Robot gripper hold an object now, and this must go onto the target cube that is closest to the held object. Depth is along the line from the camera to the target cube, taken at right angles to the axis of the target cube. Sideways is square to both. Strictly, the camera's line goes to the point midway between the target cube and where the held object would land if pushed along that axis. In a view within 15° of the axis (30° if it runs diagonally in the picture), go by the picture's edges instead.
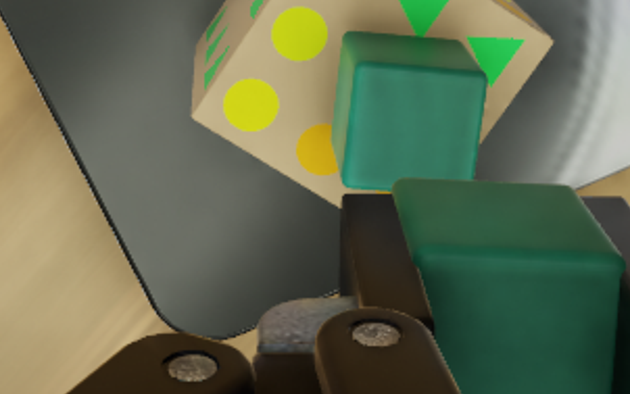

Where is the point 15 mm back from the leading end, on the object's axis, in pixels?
[496, 313]
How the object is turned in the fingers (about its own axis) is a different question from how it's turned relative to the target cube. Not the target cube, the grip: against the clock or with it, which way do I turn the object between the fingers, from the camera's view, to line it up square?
against
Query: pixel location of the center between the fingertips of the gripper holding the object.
[480, 260]
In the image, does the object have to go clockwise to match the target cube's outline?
Yes.
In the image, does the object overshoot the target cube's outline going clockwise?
No.
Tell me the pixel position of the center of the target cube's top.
[415, 133]
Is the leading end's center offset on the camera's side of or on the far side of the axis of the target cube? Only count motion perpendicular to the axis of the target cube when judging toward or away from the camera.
camera's side
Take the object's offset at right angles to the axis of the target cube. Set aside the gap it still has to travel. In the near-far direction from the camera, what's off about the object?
It's too near the camera.
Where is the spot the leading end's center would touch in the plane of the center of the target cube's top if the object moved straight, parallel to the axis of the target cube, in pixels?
[409, 121]
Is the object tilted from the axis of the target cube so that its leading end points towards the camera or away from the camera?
away
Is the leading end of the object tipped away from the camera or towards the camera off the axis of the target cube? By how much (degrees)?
1.9° away
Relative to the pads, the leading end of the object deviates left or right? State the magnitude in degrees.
0.3° left
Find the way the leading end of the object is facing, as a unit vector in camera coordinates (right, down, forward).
[0.00, -0.19, 0.98]
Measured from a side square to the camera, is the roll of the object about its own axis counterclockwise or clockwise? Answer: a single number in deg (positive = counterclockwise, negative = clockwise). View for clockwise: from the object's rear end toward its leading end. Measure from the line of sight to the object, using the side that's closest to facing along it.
-26.2
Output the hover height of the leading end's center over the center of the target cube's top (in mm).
59.5
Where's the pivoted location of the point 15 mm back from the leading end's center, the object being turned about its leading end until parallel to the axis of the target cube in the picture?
[499, 315]
